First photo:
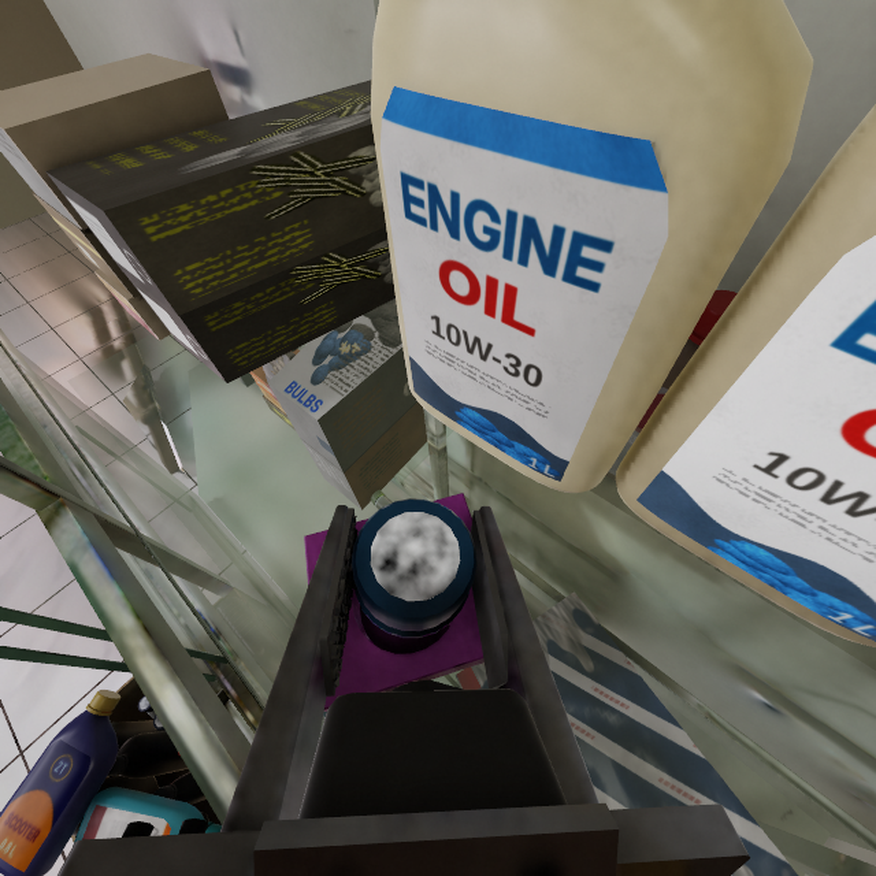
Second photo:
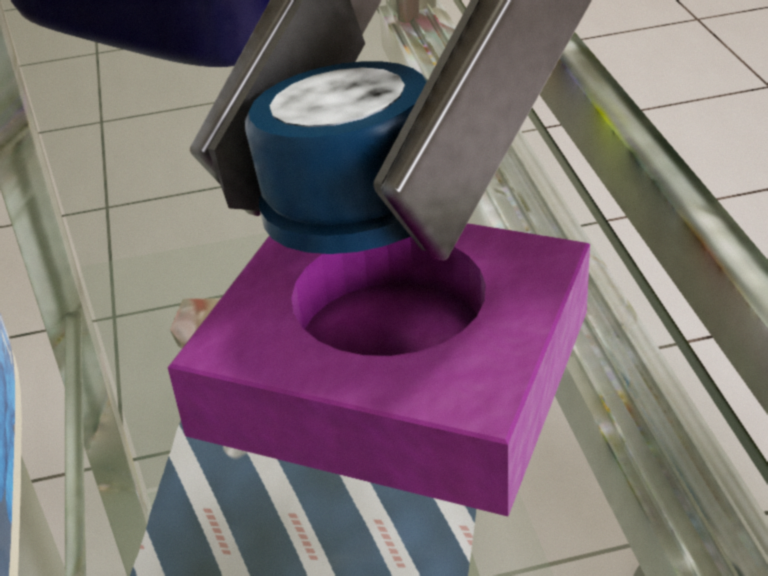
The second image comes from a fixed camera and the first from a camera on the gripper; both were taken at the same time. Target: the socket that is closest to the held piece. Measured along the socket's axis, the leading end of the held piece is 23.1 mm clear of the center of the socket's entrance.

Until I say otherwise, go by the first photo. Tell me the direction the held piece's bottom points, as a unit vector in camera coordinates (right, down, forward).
[-0.09, 0.54, 0.83]
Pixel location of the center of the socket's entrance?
(405, 593)
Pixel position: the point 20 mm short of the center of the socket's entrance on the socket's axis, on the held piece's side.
(399, 580)
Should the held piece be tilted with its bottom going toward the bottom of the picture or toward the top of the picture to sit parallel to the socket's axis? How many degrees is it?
1 degree down
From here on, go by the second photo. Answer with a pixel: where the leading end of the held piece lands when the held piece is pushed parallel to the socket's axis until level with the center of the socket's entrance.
(366, 286)
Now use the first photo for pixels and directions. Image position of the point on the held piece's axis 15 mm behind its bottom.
(414, 562)
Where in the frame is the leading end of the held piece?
(412, 574)
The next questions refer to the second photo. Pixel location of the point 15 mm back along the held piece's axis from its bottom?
(345, 139)
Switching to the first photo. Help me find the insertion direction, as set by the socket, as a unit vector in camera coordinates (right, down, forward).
[0.05, 0.57, 0.82]
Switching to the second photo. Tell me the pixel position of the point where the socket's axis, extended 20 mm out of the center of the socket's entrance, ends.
(382, 218)
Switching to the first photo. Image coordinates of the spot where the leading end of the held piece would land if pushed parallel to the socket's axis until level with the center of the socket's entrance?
(418, 589)
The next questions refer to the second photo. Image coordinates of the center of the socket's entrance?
(388, 290)
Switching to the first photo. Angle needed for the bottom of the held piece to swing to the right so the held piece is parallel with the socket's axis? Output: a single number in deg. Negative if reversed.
8
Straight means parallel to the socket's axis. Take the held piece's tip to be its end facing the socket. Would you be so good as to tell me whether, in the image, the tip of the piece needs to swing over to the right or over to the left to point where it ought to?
It needs to swing 8° over to the right.
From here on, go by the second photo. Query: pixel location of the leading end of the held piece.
(358, 202)
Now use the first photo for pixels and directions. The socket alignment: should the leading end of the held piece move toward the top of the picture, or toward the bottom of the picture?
down
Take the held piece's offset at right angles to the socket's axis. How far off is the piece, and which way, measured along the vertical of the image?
1 mm toward the top
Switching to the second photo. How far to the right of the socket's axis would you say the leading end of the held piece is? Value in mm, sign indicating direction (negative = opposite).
-5
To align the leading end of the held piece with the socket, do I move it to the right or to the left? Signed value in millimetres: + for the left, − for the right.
-5
